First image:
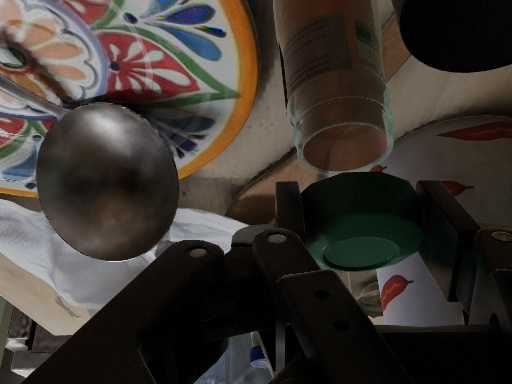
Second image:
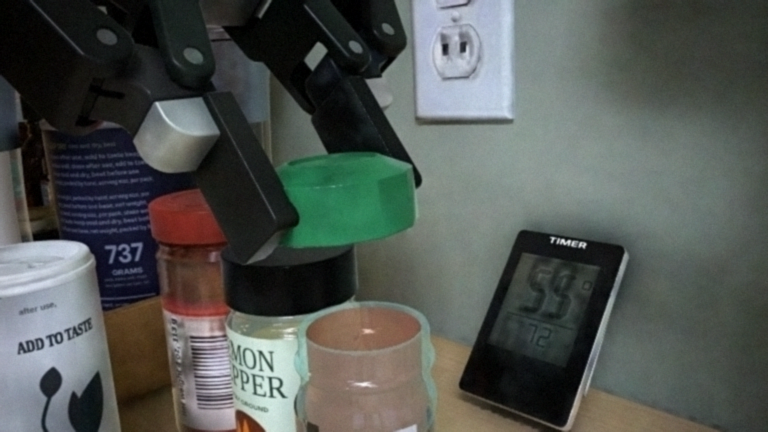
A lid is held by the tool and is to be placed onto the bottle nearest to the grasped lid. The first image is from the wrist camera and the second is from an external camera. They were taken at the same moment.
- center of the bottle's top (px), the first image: (345, 151)
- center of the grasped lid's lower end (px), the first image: (353, 207)
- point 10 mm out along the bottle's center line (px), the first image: (348, 174)
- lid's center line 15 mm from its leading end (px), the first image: (359, 248)
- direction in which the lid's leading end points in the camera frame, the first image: [-0.01, -0.83, 0.55]
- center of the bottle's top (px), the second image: (363, 325)
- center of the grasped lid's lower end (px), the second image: (339, 226)
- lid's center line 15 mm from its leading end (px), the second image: (333, 168)
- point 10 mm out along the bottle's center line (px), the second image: (361, 289)
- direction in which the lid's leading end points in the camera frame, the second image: [0.09, 0.97, 0.21]
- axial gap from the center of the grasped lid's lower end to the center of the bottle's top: 26.4 mm
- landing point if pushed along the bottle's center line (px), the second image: (344, 321)
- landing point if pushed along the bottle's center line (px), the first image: (344, 141)
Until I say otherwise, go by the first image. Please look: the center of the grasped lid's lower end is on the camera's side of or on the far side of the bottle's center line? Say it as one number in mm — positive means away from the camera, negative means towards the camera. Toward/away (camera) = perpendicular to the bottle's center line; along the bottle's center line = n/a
-6.0
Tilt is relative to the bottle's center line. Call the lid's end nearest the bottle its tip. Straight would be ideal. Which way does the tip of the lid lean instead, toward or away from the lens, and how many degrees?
Away from the lens, 3°
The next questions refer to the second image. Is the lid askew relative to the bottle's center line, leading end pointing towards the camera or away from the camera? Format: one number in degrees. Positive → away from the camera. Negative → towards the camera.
-1
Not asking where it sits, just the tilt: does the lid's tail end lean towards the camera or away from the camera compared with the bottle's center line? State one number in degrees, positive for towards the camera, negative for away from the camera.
-1
